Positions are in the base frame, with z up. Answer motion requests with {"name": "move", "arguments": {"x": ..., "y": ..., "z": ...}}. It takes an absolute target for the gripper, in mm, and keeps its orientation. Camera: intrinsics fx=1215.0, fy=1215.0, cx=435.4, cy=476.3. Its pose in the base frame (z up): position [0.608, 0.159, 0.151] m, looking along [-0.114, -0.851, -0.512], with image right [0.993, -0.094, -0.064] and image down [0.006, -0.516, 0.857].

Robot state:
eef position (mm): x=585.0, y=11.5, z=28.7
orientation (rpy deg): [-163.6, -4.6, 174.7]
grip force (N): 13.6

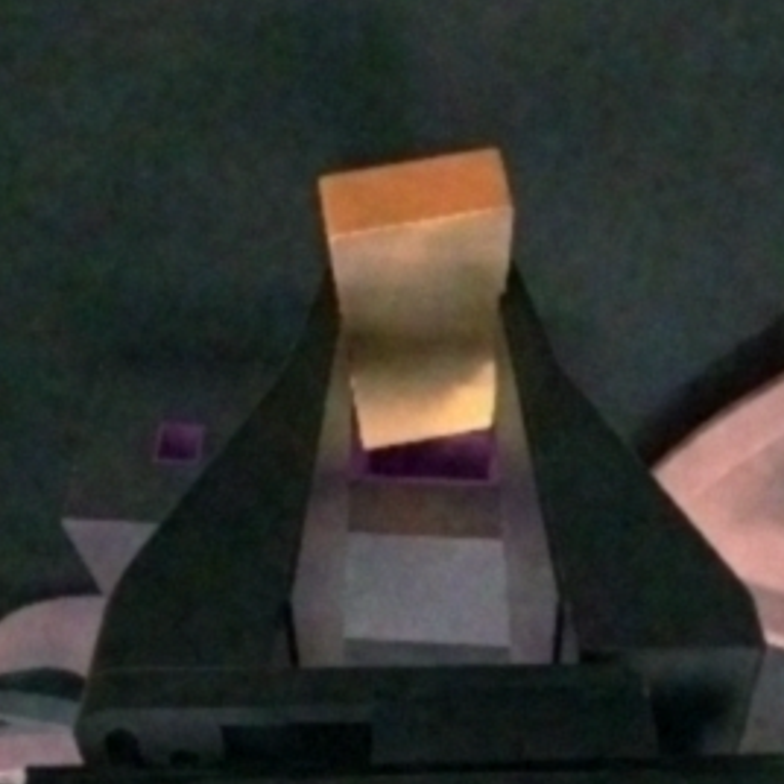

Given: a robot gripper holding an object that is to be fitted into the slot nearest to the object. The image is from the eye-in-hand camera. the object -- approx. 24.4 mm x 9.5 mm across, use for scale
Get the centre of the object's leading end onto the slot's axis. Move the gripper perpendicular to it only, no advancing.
{"name": "move", "arguments": {"x": 585.0, "y": 11.5, "z": 25.7}}
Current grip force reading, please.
13.6 N
